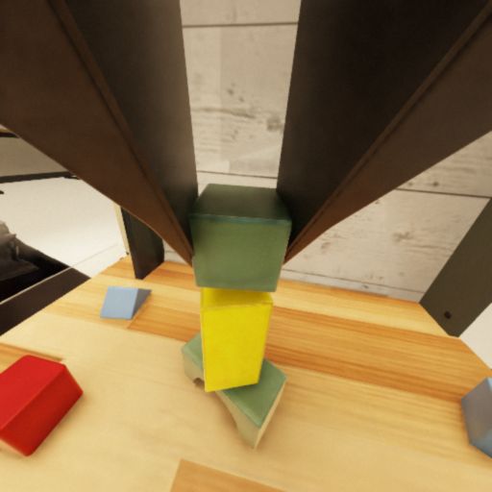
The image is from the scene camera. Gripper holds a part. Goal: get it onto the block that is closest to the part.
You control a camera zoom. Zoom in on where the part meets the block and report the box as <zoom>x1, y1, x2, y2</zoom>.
<zoom>160, 140, 350, 330</zoom>
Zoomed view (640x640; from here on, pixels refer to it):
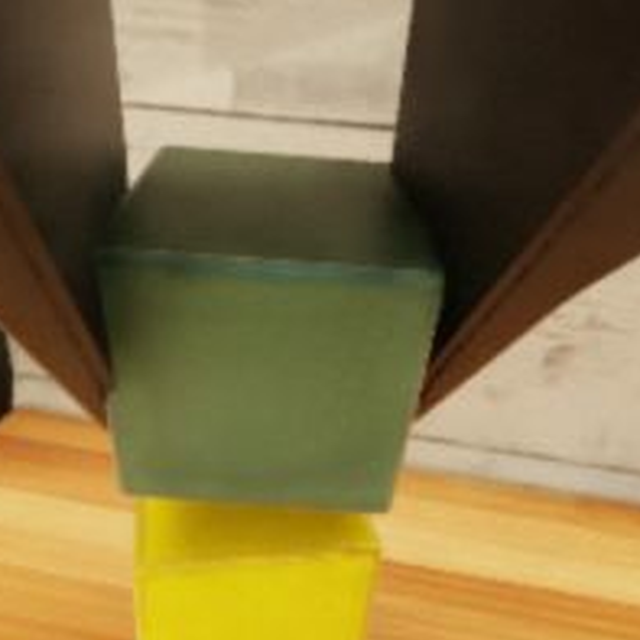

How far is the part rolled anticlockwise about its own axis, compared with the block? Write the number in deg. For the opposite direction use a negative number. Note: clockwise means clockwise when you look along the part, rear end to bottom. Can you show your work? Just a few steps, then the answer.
Across its bottom, its midline runs from (147, 411) to (380, 428)
Matched to the block, that would run from (144, 428) to (375, 412)
So it's rolled about 12° clockwise
Answer: -12

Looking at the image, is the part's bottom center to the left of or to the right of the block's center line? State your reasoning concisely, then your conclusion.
Bottom at (263, 420), block at (247, 476)
Gap along the axis ≈ 8.8 mm
Pushed straight on, it lands at (260, 476)
Its miss has a component of 12.8 px to the right
Scale that way ≈ 7.59 px/mm
Offset = 12.8 / 7.59 = 1.7 mm
Answer: right

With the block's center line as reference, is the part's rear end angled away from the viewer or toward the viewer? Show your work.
Bottom at (263, 420)
20 mm back along its center line: (271, 278)
If it were straight, that would be at (272, 268)
The difference has a component of 8.5 px toward the viewer
At about 3.17 px/mm, that's 8.5 / 3.17 = 2.7 mm
Its rear end leans asin(2.7 / 20) = 8° that way, so its bottom points away from the viewer
Answer: toward
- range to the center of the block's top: 8.2 cm
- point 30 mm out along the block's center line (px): (257, 257)
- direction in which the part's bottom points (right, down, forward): [-0.07, 0.81, 0.58]
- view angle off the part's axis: 49°
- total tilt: 8°
